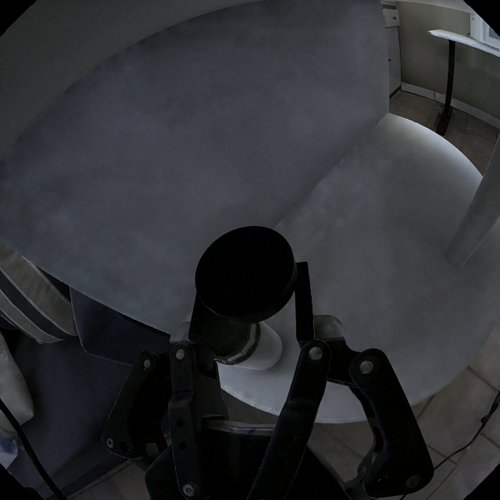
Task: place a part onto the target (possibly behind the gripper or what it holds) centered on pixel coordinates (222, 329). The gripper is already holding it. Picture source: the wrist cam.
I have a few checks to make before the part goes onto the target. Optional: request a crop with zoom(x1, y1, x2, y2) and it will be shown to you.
zoom(150, 150, 420, 420)
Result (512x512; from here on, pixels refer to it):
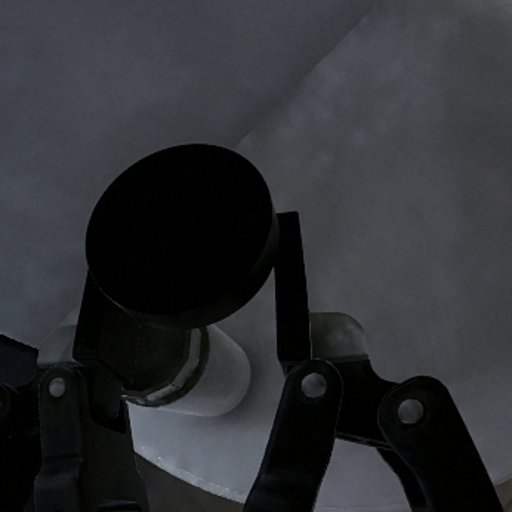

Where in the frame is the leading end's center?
[188, 243]

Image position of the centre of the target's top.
[136, 340]

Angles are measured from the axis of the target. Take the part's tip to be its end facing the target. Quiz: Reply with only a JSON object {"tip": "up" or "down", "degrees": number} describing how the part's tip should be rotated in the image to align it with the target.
{"tip": "up", "degrees": 5}

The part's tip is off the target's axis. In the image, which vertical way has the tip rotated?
Down

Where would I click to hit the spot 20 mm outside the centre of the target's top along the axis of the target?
[107, 325]

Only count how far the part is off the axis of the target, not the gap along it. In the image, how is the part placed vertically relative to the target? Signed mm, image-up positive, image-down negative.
+14.1 mm

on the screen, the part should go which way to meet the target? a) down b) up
a

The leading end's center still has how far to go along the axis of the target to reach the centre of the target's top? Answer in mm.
38.7 mm

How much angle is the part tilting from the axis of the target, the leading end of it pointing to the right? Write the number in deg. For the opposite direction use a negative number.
0

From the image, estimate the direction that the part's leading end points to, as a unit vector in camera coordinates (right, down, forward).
[0.31, 0.59, 0.75]

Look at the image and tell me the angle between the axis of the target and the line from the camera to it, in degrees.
28°

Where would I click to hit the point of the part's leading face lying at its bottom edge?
[185, 331]

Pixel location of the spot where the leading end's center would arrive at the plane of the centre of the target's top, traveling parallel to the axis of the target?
[226, 292]
